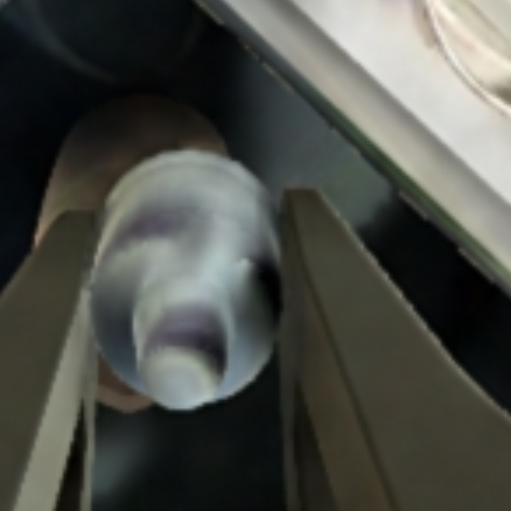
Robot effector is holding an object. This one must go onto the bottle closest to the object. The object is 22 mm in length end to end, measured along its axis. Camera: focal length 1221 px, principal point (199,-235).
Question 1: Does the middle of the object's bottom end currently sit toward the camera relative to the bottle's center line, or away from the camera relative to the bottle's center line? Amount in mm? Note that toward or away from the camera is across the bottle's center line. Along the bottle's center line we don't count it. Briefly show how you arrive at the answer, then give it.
Leading end at (191,242), bottle at (128,342)
Gap along the axis ≈ 0.9 mm
Pushed straight on, it lands at (192,237)
Its miss has a component of 108.8 px toward the camera
Scale that way ≈ 11.0 px/mm
Offset = 108.8 / 11.0 = 9.9 mm
Final answer: 9.9 mm toward
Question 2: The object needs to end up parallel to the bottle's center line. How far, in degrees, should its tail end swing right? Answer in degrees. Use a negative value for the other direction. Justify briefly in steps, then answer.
Leading end at (191,242)
20 mm back along its center line: (184,360)
If it were straight, that would be at (190,360)
The difference has a component of 5.7 px left
At about 13.86 px/mm, that's 5.7 / 13.86 = 0.4 mm
Its tail end leans asin(0.4 / 20) = 1° that way, so its leading end points right
Final answer: 1
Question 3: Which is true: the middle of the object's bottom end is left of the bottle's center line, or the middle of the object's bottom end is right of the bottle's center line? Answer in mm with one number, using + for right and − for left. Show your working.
Leading end at (191,242), bottle at (128,342)
Gap along the axis ≈ 0.9 mm
Pushed straight on, it lands at (192,237)
Its miss has a component of 56.2 px right
Scale that way ≈ 11.18 px/mm
Offset = 56.2 / 11.18 = 5.0 mm
Final answer: 5.0
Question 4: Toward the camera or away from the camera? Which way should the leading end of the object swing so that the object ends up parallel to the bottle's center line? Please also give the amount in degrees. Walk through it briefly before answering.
If it were straight, the object would be seen about 23° from end-on
It's seen about 23° from end-on
Its tail end leans 23 - 23 = 0°
Final answer: 0 deg
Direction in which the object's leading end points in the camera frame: [0.02, -0.04, 1.00]
